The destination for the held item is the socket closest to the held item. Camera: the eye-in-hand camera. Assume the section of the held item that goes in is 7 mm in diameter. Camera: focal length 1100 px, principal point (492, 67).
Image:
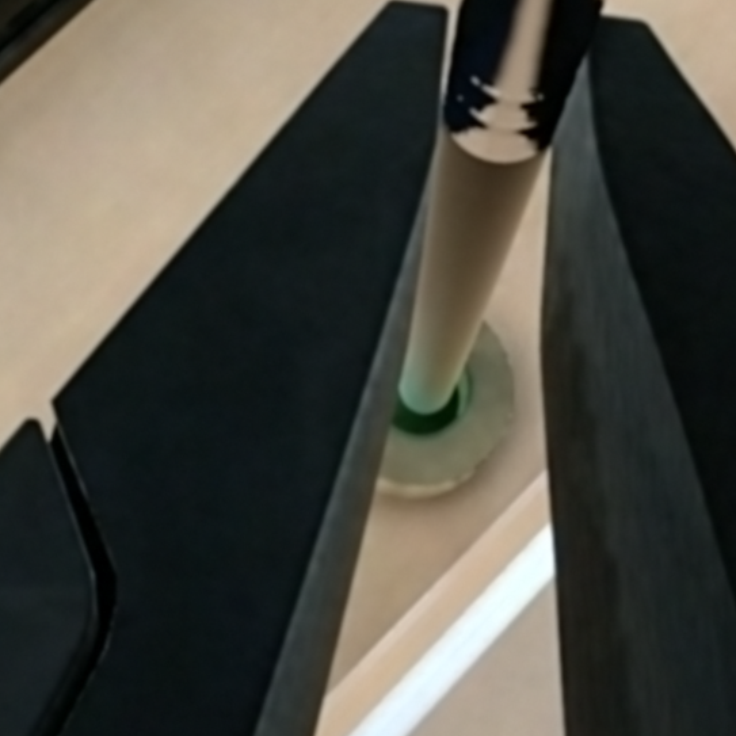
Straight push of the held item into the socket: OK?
Yes. It's lined up and straight, so slide it straight in.
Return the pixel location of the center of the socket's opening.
(421, 386)
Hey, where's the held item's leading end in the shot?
(424, 389)
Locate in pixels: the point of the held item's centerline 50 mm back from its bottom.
(457, 273)
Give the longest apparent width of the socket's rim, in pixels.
95 px
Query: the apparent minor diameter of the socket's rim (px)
92 px
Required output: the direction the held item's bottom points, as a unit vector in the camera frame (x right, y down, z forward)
[-0.11, 0.47, 0.88]
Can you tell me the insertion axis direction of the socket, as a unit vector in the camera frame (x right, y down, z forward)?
[-0.12, 0.44, 0.89]
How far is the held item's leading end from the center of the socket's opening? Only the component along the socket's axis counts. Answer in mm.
Can't tell exactly when looking along the axis: about 0 to 9 mm. A side view would settle it.
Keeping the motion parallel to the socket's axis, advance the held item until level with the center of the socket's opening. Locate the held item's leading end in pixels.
(424, 390)
